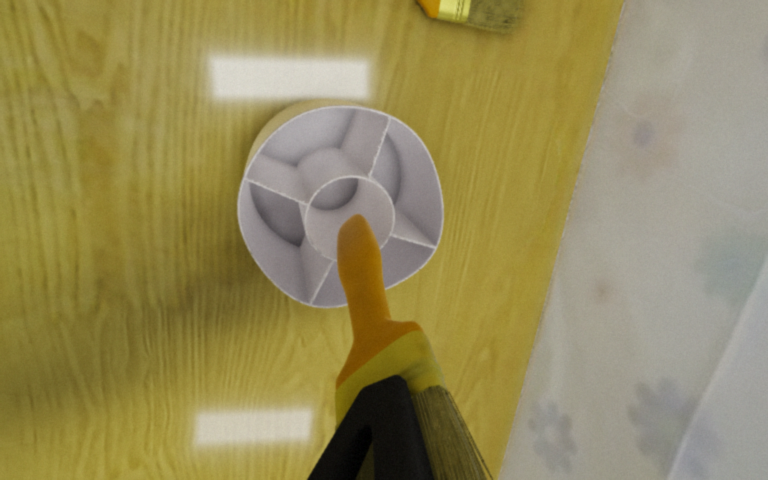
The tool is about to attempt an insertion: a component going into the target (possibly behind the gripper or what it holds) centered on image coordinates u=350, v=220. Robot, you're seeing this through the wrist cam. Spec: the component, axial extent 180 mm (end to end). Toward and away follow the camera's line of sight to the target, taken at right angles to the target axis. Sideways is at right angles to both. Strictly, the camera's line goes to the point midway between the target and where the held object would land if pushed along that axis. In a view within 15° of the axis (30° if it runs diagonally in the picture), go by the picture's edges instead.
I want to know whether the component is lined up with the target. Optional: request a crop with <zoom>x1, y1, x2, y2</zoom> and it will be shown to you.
<zoom>260, 130, 430, 300</zoom>
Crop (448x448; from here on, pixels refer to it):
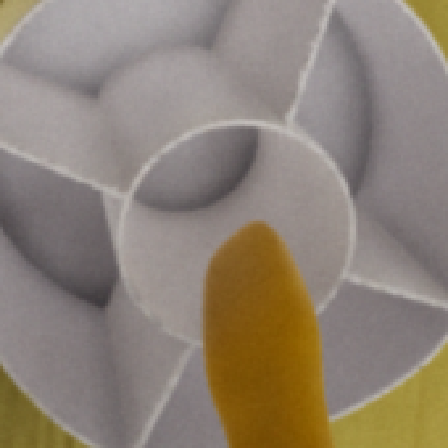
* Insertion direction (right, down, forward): [-0.24, -0.34, 0.91]
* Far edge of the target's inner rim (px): [290, 329]
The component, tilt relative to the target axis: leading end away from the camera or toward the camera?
Toward
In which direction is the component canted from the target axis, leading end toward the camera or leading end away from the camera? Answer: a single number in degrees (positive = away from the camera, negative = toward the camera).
-3
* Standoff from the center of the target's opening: 2.8 mm
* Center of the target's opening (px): [239, 239]
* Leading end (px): [240, 241]
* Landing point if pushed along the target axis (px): [237, 237]
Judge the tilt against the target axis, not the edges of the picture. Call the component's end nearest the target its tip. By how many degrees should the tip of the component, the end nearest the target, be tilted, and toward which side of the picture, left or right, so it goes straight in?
7° to the left
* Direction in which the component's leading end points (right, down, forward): [-0.15, -0.44, 0.89]
